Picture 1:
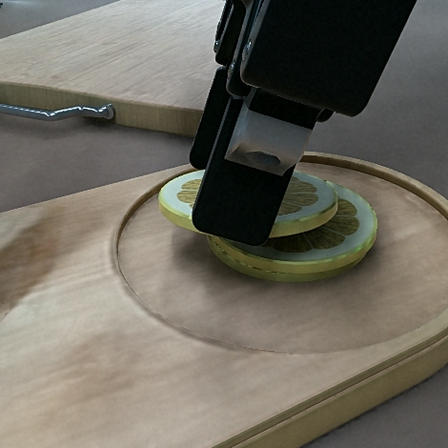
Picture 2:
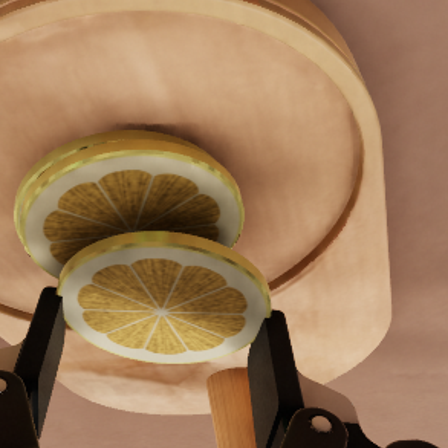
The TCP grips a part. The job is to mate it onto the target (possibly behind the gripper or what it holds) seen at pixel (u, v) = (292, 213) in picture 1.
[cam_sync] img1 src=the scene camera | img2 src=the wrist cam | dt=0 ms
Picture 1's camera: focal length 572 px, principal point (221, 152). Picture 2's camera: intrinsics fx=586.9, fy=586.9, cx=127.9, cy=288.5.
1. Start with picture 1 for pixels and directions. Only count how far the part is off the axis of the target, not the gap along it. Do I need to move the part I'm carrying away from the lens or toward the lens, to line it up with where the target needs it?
I need to move it away from the lens.

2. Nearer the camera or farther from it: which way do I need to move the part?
Farther from it.

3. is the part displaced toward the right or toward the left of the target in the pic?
toward the left

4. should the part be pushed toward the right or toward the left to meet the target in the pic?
toward the right

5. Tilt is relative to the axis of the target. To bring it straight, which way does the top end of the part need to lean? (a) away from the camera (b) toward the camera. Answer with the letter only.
b

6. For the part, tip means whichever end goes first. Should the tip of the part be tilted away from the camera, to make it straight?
Yes
